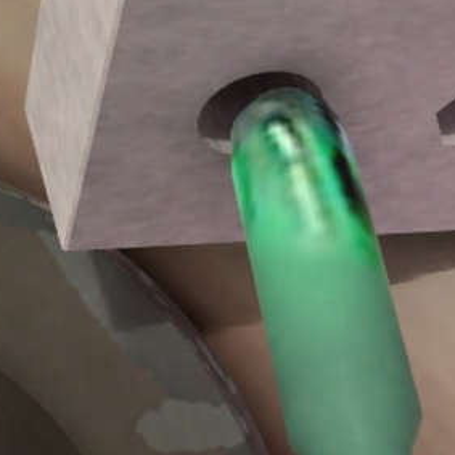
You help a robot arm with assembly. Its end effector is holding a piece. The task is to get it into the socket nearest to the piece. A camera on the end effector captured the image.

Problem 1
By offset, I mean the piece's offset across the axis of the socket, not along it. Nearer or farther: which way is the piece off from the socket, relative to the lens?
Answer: Nearer
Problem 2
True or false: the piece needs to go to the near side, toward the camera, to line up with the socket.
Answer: False
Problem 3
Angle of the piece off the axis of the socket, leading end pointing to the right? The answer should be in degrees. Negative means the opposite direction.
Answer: +3.3
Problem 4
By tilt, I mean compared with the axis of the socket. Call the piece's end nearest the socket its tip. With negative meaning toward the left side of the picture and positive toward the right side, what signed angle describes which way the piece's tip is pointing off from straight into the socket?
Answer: +3.3°
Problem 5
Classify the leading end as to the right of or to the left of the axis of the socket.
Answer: right
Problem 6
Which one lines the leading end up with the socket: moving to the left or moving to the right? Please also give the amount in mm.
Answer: left, 2.6 mm
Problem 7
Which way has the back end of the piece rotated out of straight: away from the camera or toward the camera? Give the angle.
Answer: Toward the camera, 9.5°
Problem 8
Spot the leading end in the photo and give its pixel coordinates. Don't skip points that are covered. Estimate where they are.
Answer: (283, 117)
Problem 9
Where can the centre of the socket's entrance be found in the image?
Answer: (260, 114)
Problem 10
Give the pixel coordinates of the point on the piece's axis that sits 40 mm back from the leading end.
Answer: (345, 376)
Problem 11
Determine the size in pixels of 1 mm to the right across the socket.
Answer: 7.7
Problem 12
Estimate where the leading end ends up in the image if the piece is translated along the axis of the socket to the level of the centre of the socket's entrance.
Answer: (276, 96)
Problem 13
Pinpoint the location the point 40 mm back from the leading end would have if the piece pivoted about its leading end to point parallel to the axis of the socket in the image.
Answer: (371, 396)
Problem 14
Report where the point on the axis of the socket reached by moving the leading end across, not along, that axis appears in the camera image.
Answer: (267, 136)
